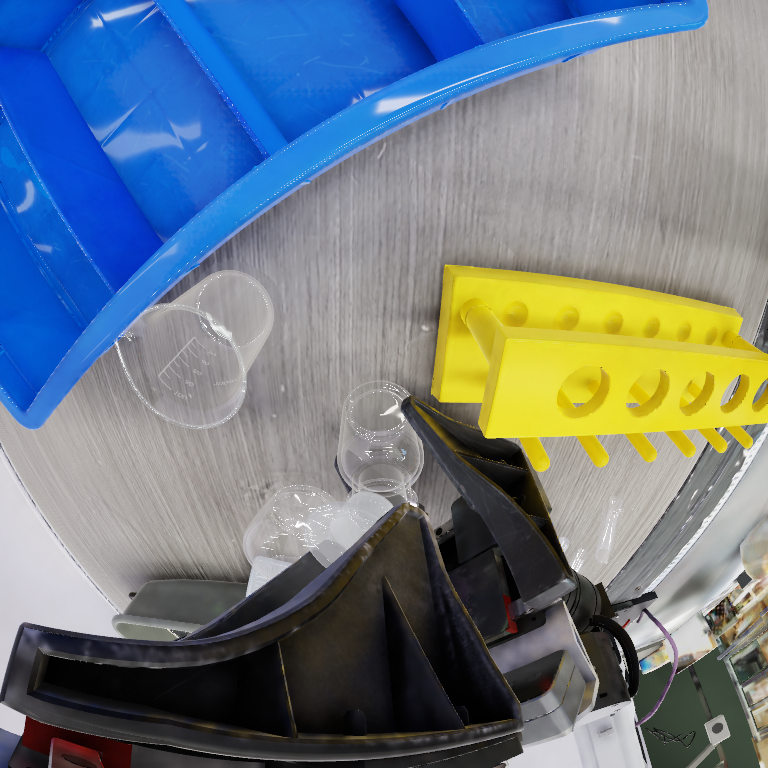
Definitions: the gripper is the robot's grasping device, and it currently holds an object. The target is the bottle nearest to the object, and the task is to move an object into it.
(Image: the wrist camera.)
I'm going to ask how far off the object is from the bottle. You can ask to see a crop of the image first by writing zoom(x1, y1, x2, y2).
zoom(310, 410, 510, 610)
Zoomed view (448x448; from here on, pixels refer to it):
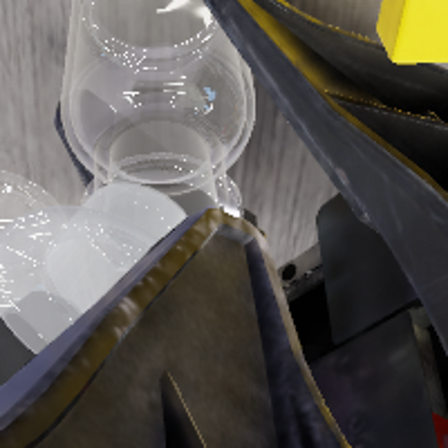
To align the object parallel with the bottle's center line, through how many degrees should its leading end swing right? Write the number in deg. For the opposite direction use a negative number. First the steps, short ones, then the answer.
Leading end at (138, 230)
10 mm back along its center line: (118, 265)
If it were straight, that would be at (138, 274)
The difference has a component of 19.8 px left
At about 5.87 px/mm, that's 19.8 / 5.87 = 3.4 mm
Its tail end leans asin(3.4 / 10) = 20° that way, so its leading end points right
Answer: -20
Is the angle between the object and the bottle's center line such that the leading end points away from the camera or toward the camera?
Away
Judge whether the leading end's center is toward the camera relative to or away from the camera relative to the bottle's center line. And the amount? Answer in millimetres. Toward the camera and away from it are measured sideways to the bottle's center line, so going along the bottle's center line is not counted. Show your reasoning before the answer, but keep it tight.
Leading end at (138, 230), bottle at (161, 222)
Gap along the axis ≈ 13.5 mm
Pushed straight in, it lands at (138, 177)
Its miss has a component of 45.7 px toward the camera
Scale that way ≈ 3.35 px/mm
Offset = 45.7 / 3.35 = 13.6 mm
Answer: Toward, 13.6 mm
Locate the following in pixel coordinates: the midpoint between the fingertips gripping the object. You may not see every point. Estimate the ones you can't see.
(88, 255)
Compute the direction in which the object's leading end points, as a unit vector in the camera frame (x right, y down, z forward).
[0.31, -0.32, 0.89]
